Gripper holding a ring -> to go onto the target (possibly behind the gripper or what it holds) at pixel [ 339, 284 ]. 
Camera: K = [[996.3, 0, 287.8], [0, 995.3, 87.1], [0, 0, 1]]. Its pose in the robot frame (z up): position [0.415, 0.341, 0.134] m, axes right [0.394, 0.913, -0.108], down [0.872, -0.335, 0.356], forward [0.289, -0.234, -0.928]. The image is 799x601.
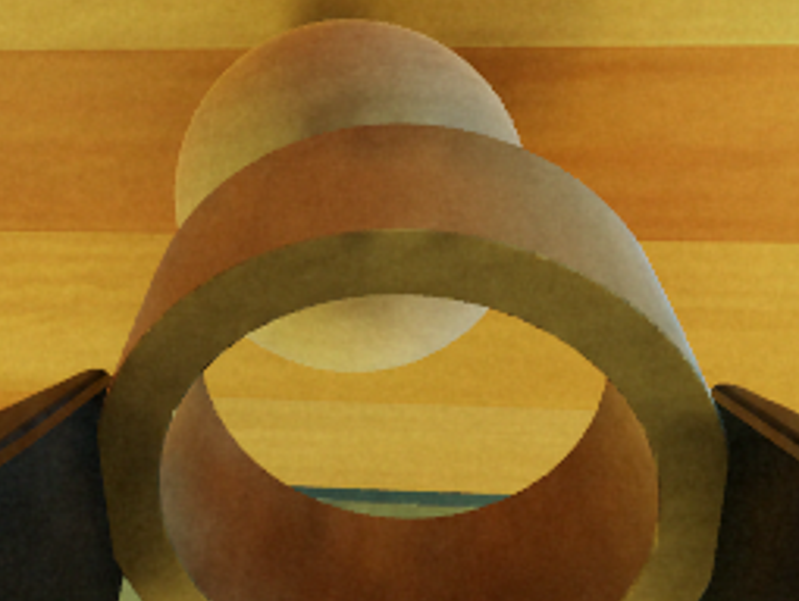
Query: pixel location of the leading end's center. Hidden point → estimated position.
(400, 360)
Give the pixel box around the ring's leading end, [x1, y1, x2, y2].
[144, 122, 668, 557]
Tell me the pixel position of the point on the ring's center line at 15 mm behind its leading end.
(402, 503)
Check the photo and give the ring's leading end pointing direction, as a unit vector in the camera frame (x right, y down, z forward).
[0.09, -0.36, 0.93]
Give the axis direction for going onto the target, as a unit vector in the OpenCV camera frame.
[0.11, -0.36, 0.93]
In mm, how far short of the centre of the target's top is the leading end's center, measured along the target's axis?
18.5 mm
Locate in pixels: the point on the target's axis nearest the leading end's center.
(325, 407)
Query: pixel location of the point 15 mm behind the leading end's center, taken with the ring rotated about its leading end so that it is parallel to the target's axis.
(399, 501)
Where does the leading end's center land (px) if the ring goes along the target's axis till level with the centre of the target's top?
(400, 243)
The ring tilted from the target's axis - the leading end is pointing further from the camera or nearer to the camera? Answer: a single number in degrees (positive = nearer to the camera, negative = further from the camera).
0
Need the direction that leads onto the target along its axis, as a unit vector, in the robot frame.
[0.00, 0.00, -1.00]
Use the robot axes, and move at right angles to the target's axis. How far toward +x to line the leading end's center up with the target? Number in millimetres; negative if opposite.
2.3
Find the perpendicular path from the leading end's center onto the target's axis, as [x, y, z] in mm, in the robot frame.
[2.3, -7.3, 0.0]
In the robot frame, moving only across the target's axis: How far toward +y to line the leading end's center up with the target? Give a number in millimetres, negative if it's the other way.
-7.3
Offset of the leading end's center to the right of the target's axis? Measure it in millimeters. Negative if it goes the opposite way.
5.7
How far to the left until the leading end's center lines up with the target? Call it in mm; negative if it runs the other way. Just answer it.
5.7
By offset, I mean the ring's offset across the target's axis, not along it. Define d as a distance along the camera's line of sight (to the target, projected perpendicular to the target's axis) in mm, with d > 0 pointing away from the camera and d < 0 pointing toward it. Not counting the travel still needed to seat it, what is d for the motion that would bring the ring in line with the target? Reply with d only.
5.1
